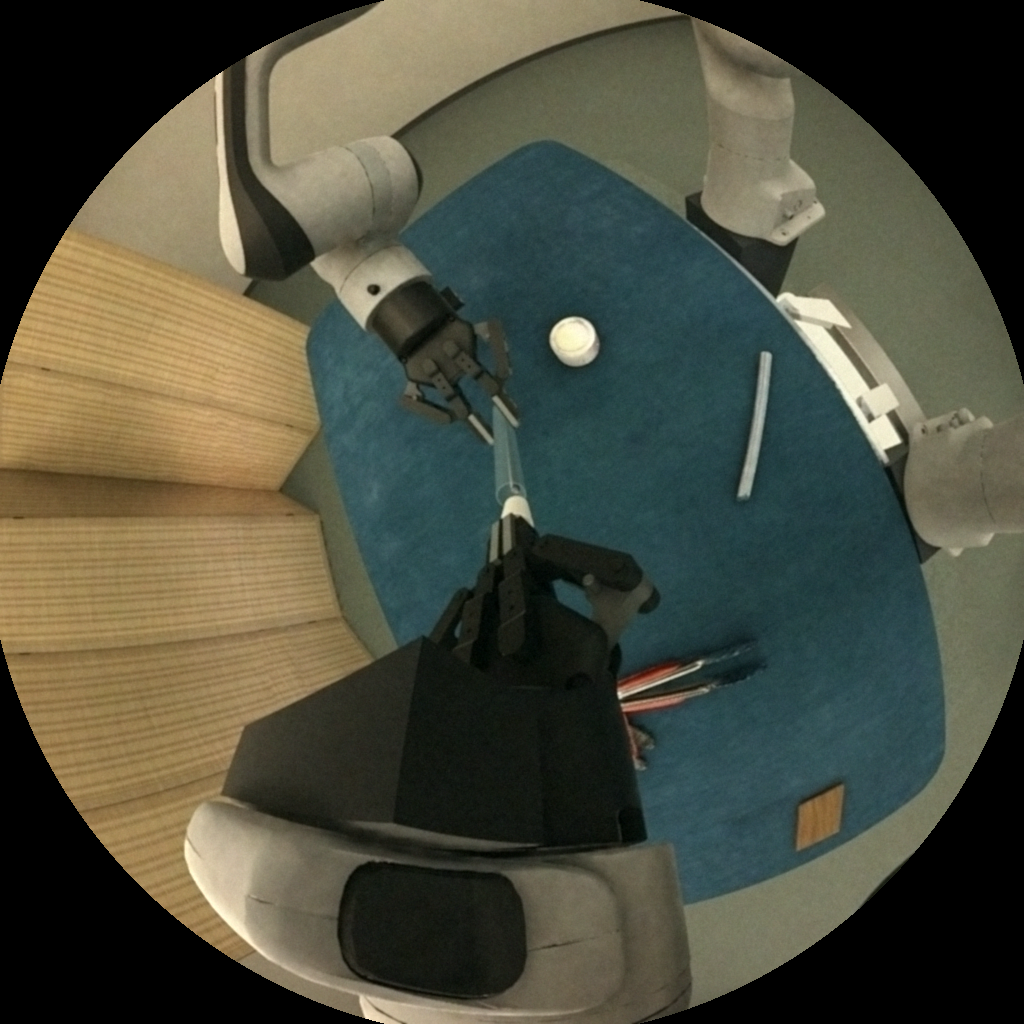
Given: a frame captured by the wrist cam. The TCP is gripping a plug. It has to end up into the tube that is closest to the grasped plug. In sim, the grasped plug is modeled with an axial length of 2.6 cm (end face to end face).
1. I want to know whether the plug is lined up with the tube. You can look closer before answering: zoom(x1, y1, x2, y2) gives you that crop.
zoom(450, 450, 550, 550)
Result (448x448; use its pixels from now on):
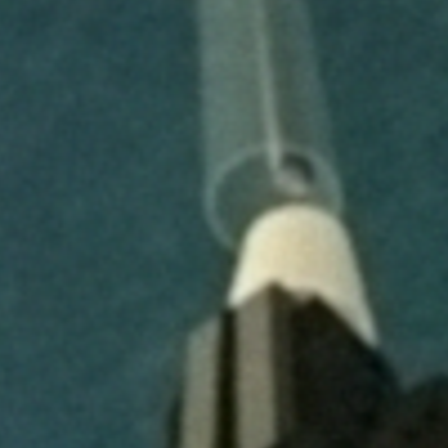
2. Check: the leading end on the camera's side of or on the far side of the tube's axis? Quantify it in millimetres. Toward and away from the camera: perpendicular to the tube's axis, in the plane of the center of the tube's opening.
Far side, 0.6 mm
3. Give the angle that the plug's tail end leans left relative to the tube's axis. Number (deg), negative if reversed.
4.0
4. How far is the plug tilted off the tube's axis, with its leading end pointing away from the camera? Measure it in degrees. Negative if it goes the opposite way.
0.7
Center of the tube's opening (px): [274, 204]
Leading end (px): [297, 248]
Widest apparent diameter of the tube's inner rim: 120 px
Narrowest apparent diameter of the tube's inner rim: 103 px
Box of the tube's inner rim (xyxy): [215, 152, 333, 254]
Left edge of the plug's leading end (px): [246, 253]
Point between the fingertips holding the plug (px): [283, 377]
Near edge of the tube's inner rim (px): [268, 151]
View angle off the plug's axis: 31.9°
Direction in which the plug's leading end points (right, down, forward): [0.01, -0.54, 0.84]
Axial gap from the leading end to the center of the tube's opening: 12.6 mm
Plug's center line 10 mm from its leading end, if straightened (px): [302, 285]
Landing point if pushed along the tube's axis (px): [292, 205]
